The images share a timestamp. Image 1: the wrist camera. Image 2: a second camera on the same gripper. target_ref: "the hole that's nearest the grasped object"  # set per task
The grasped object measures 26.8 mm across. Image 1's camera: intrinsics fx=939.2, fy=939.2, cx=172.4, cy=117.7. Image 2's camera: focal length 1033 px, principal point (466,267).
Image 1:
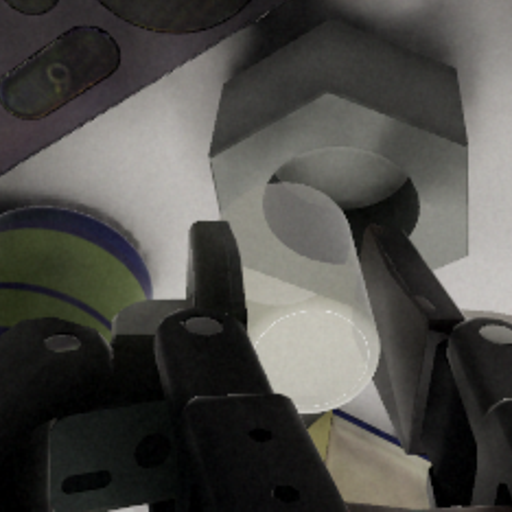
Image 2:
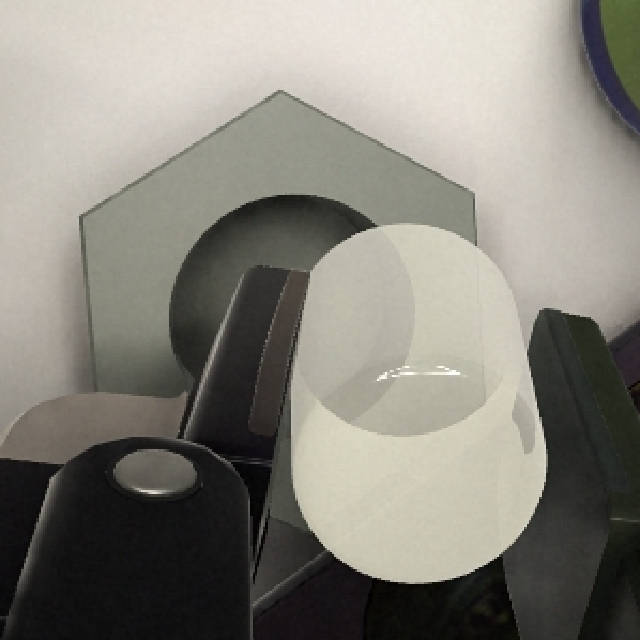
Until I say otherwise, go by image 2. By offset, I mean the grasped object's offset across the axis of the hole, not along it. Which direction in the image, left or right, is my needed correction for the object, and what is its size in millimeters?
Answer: Left, 10.9 mm
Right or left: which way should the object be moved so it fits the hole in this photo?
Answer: left
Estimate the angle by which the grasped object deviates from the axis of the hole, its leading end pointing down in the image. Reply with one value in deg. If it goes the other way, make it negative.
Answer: -12
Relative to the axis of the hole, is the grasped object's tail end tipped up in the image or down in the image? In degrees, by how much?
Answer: down, 12°
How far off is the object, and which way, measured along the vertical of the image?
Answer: 0.9 mm toward the bottom
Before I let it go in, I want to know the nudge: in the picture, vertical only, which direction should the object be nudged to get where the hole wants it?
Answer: Up
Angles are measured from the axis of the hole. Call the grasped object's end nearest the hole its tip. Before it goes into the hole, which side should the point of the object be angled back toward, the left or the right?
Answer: It should be angled back toward the left.
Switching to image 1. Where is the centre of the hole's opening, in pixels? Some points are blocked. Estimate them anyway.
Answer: (340,208)
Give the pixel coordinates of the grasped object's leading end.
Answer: (280,245)
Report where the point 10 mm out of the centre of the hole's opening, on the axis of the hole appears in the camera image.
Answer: (339,242)
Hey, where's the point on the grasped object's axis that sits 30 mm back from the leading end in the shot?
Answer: (305,338)
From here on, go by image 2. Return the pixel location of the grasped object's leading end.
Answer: (405,333)
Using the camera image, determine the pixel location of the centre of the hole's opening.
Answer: (296,316)
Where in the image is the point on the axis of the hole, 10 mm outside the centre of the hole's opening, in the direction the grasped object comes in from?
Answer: (309,326)
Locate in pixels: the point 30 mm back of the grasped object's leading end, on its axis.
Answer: (418,447)
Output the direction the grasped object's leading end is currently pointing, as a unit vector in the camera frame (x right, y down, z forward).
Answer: [-0.10, -0.28, 0.95]
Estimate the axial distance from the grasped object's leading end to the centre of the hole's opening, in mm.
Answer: 12.0 mm
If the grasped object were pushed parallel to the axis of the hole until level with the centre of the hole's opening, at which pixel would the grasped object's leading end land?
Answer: (381,321)
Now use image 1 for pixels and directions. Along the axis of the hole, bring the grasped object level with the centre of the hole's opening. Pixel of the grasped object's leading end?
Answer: (284,204)
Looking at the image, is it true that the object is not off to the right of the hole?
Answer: Yes
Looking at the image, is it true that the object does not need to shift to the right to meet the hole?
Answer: No
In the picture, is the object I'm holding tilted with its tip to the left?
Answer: Yes
